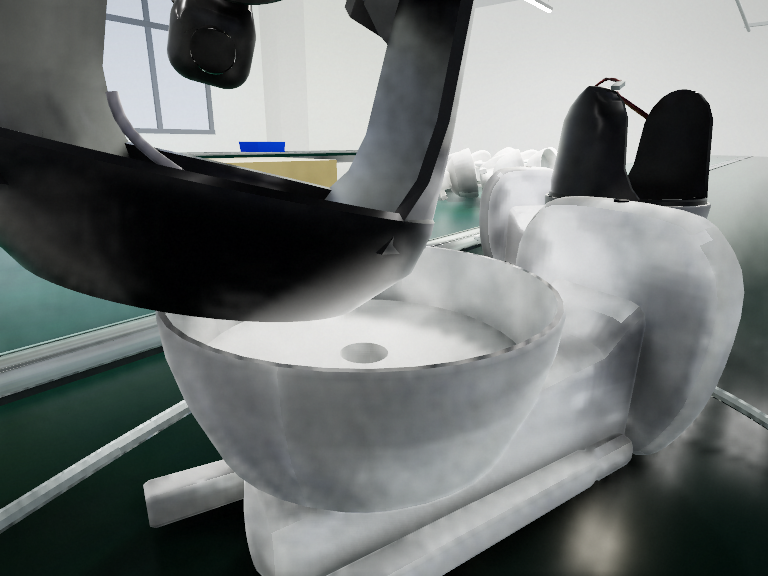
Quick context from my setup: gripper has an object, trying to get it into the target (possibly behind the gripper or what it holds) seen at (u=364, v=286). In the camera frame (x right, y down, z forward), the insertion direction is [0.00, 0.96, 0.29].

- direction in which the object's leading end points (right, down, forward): [-0.22, 0.95, 0.20]

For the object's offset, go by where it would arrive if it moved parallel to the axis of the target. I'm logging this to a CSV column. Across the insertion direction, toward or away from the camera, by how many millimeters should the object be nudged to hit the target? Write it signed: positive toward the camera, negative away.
-7

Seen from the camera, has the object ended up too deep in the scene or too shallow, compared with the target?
Too shallow

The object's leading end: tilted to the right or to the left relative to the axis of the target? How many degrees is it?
13° left
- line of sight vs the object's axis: 77°
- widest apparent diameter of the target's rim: 392 px
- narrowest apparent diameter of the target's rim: 120 px
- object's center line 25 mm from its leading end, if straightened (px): (195, 141)
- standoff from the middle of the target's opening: 0.8 cm
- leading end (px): (208, 268)

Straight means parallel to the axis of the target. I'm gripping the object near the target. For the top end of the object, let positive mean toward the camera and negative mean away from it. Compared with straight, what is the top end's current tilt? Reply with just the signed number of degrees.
-3

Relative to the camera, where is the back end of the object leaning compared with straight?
Away from the camera
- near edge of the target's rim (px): (409, 368)
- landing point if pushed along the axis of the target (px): (212, 303)
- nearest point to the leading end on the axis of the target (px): (364, 254)
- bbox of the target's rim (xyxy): [165, 248, 558, 367]
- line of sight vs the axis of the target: 73°
